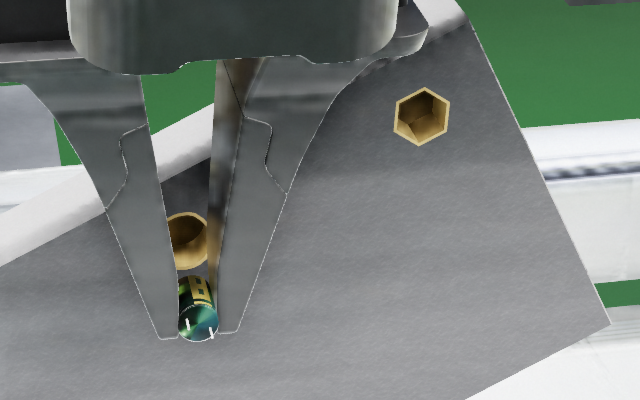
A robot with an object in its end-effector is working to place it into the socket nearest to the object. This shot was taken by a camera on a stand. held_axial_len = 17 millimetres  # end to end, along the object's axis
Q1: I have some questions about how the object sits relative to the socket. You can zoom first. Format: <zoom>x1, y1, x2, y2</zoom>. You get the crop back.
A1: <zoom>100, 180, 270, 350</zoom>
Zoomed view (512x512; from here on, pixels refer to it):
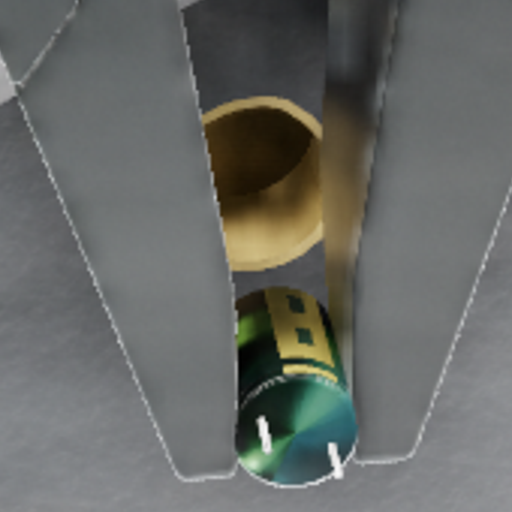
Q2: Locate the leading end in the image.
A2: [273, 339]
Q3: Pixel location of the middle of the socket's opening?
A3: [251, 184]
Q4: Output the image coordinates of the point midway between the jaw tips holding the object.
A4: [298, 435]
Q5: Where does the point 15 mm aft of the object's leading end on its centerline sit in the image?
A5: [299, 445]
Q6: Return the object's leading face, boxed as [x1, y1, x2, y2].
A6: [210, 282, 335, 395]
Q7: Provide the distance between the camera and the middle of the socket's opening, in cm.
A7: 38.2 cm
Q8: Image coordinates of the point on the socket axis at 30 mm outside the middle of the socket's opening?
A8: [304, 384]
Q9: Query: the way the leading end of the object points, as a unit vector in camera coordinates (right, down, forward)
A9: [-0.17, -0.41, 0.90]
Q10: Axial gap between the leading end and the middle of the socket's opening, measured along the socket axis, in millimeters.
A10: 15 mm
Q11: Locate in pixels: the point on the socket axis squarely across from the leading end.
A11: [276, 279]
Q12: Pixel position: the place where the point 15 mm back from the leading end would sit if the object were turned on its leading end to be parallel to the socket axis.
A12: [300, 444]
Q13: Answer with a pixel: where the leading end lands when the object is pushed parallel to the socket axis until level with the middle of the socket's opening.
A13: [248, 242]
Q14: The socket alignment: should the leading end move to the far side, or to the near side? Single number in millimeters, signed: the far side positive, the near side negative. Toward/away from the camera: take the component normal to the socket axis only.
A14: -4
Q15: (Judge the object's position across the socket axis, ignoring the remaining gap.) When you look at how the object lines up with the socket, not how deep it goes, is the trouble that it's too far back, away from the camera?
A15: Yes
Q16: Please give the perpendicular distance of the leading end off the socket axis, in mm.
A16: 4 mm
